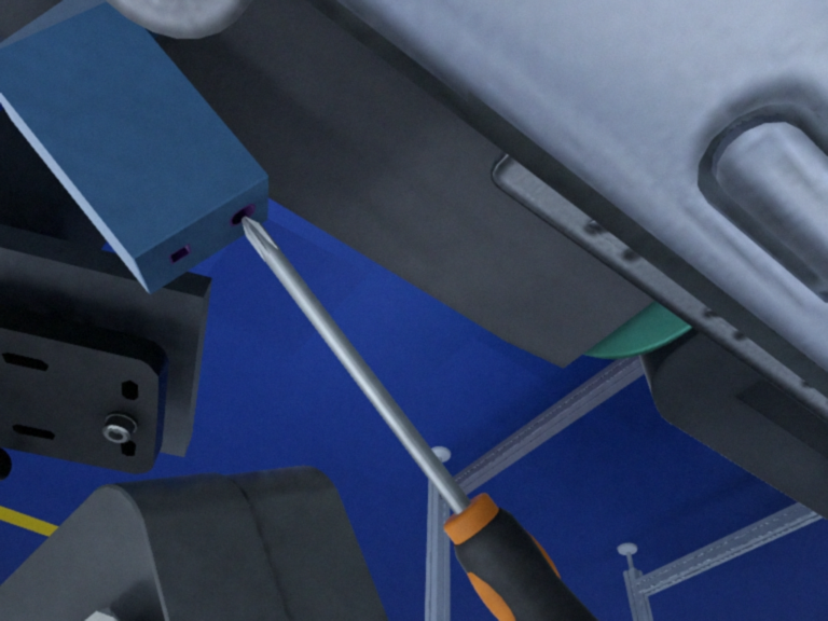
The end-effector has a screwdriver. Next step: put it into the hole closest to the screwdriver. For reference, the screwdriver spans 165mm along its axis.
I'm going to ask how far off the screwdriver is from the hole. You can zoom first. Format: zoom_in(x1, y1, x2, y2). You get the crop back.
zoom_in(200, 160, 340, 300)
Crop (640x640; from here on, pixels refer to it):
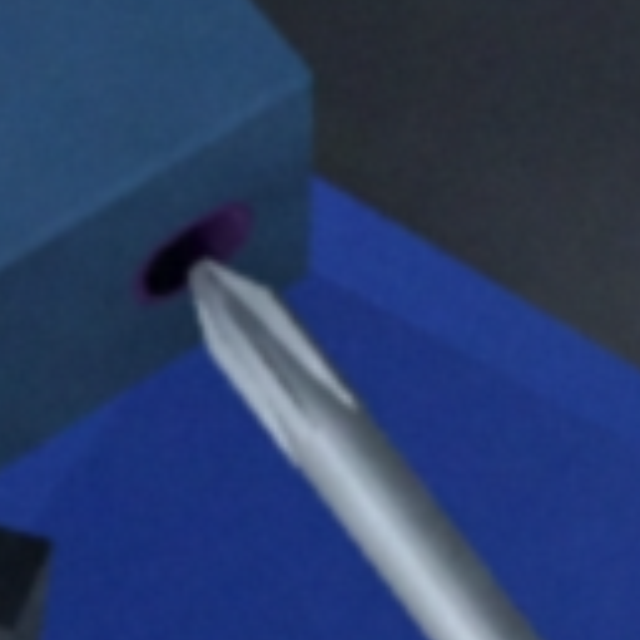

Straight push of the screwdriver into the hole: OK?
No. Swing the screwdriver's back end 2° to the right and 2° further from the camera, pivoting on its leading end. Shift the screwdriver 0.7 mm further from the camera. Then push it straight in.
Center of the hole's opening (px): x=193, y=254
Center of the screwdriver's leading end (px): x=202, y=266
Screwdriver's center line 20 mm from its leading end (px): x=440, y=580
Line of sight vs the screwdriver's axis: 66°
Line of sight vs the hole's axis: 68°
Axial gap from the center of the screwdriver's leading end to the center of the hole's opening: 1.0 mm
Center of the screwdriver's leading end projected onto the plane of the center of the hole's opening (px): x=189, y=250
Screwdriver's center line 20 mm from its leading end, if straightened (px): x=457, y=572
